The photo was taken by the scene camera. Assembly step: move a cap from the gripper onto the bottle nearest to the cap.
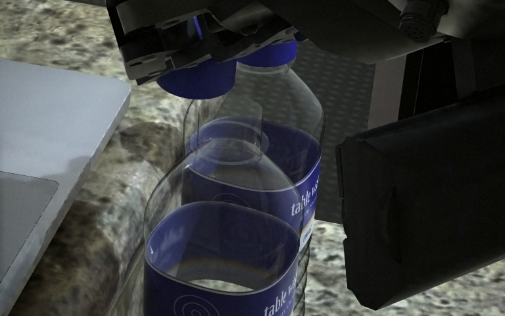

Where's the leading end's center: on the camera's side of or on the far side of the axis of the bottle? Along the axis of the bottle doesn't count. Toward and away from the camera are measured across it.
far side

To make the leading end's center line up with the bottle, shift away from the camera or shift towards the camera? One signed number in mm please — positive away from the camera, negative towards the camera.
-4.5

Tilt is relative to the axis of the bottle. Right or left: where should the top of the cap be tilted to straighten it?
left

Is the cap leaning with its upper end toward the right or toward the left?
Its upper end is leaning toward the right.

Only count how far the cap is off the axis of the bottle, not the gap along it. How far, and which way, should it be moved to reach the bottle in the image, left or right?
14.8 mm right

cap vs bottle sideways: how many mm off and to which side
14.8 mm, left

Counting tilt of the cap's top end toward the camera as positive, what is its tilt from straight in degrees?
4°

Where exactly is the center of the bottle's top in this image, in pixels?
(231, 110)

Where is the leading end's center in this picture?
(194, 77)

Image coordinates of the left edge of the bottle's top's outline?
(198, 109)

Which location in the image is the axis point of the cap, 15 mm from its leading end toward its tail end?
(197, 44)

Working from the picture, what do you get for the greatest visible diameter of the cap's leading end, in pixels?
81

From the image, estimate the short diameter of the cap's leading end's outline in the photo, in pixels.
43

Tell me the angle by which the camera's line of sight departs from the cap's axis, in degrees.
57

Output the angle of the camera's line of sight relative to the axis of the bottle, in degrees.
60

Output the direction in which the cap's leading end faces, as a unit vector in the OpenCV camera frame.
[-0.10, 0.80, 0.58]

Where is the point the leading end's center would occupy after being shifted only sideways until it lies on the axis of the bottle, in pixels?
(232, 85)

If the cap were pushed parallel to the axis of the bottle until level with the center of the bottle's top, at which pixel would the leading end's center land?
(193, 103)

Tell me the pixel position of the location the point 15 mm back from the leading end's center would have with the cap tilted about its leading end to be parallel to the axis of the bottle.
(196, 43)
